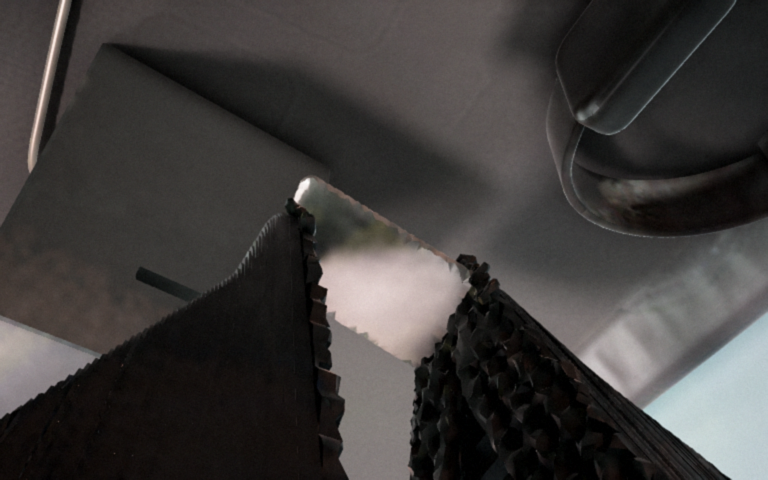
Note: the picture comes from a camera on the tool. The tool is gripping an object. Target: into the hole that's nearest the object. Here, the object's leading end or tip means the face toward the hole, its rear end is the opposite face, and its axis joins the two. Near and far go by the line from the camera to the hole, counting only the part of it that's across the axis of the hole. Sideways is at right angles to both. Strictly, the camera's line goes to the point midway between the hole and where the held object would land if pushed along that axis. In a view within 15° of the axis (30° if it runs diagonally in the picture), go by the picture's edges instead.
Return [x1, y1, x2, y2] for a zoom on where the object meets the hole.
[50, 10, 520, 480]
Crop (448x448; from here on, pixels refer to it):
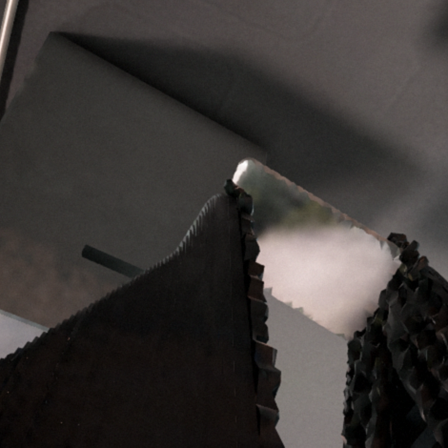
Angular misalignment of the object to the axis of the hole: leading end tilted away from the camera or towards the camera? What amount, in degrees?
3° towards
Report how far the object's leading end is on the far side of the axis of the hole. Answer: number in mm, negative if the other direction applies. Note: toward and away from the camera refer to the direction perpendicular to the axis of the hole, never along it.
-16
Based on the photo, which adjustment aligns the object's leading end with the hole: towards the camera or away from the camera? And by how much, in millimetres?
16 mm away
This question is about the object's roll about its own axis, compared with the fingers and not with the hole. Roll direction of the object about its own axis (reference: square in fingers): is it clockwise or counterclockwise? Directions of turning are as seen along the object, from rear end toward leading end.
Clockwise
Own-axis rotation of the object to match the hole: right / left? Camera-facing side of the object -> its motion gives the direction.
Right
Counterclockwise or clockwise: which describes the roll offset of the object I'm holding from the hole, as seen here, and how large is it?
Clockwise, 27°.
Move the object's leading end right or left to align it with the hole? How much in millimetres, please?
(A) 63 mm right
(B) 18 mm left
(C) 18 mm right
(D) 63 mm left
B
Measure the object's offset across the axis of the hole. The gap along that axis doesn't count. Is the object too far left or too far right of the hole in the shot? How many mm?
Right, 18 mm
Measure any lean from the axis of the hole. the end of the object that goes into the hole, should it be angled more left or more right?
left
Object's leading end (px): (277, 297)
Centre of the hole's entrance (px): (155, 281)
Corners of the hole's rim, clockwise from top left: (84, 243), (222, 305), (221, 317), (80, 256)
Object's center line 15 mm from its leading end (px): (312, 227)
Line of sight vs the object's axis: 54°
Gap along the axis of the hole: 32 mm
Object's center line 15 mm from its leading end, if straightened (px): (331, 245)
